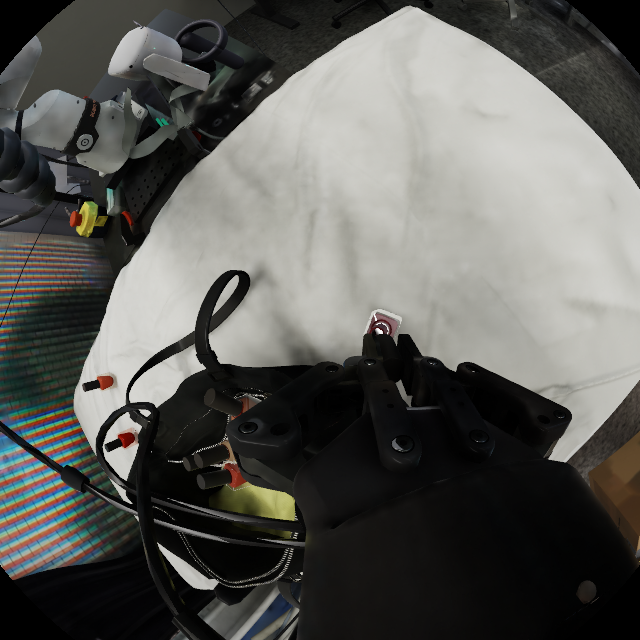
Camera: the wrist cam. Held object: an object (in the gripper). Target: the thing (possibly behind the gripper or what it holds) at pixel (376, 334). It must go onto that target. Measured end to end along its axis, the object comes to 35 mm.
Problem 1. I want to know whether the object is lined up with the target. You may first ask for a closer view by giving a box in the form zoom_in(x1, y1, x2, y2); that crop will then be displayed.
zoom_in(340, 320, 440, 420)
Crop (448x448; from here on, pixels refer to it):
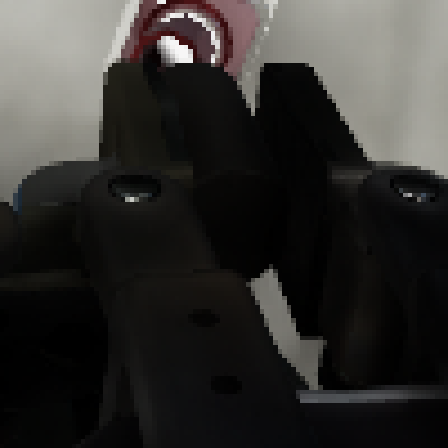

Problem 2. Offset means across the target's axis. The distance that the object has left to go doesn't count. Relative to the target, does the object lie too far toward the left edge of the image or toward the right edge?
It lies too far toward the right edge.

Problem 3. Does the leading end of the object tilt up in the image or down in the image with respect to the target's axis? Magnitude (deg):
Up, 15 deg

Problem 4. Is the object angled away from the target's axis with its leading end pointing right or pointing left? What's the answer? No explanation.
Left

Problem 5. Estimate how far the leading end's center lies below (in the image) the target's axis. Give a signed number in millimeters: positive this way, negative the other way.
3.3

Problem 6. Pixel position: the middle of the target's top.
[165, 66]

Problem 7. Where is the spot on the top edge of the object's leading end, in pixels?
[193, 59]

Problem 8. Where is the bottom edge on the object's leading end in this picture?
[185, 162]

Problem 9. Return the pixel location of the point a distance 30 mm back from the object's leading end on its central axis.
[223, 213]

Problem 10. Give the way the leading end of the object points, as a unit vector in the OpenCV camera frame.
[0.06, -0.34, 0.94]

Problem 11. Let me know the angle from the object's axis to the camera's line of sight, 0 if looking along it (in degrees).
27 deg

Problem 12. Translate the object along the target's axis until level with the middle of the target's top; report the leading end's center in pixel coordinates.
[204, 87]

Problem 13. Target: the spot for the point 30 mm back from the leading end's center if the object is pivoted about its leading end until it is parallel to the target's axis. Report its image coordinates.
[164, 152]

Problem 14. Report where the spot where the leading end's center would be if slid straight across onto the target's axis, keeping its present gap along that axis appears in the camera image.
[145, 88]
